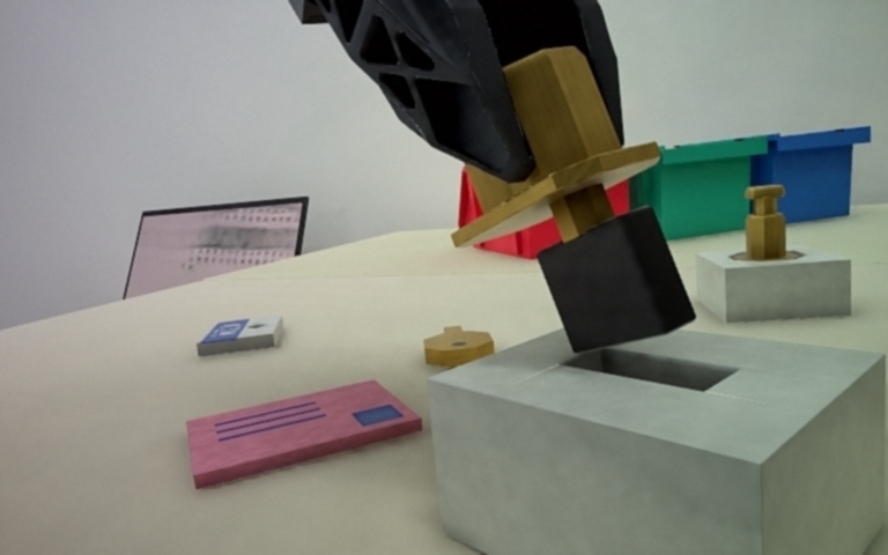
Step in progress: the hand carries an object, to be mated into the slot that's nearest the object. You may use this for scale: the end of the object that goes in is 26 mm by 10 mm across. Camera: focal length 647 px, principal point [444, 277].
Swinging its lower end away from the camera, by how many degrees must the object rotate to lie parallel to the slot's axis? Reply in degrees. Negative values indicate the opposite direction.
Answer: +8
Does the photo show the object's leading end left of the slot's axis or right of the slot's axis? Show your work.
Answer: Lower end at [632, 338], slot at [645, 366]
Gap along the axis ≈ 5.1 mm
Pushed straight in, it lands at [633, 363]
Its miss has a component of 11.4 px left
Scale that way ≈ 5.33 px/mm
Offset = 11.4 / 5.33 = 2.1 mm
=> Left
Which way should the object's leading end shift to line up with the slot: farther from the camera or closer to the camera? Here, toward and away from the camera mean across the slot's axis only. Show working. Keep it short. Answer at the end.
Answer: Lower end at [632, 338], slot at [645, 366]
Gap along the axis ≈ 5.1 mm
Pushed straight in, it lands at [633, 363]
Its miss has a component of 2.5 px farther from the camera
Scale that way ≈ 1.55 px/mm
Offset = 2.5 / 1.55 = 1.6 mm
=> Closer
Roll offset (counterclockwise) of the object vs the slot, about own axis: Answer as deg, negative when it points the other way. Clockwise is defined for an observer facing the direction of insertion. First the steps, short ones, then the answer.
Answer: Across its lower end, its midline runs from [587, 348] to [684, 327]
Matched to the slot, that would run from [581, 351] to [690, 324]
So it's rolled about 9° clockwise
=> -9
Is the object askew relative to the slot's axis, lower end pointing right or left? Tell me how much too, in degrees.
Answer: Right, 18°
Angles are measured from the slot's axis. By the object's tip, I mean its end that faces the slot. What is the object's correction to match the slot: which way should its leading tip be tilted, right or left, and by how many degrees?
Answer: Left, 18 degrees
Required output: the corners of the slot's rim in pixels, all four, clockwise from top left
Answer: [560, 364], [599, 347], [738, 368], [703, 390]
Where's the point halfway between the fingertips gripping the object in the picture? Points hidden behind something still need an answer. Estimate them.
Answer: [571, 166]
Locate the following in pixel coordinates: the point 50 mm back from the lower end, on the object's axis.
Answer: [540, 104]
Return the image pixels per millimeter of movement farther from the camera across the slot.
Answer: 1.6
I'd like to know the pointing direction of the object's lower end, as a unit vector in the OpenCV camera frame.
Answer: [0.35, 0.93, -0.06]
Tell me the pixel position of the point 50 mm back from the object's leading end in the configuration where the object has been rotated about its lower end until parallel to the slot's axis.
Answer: [618, 75]
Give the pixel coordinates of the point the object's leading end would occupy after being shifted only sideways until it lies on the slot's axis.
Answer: [643, 340]
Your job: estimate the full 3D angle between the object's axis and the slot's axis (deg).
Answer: 20°
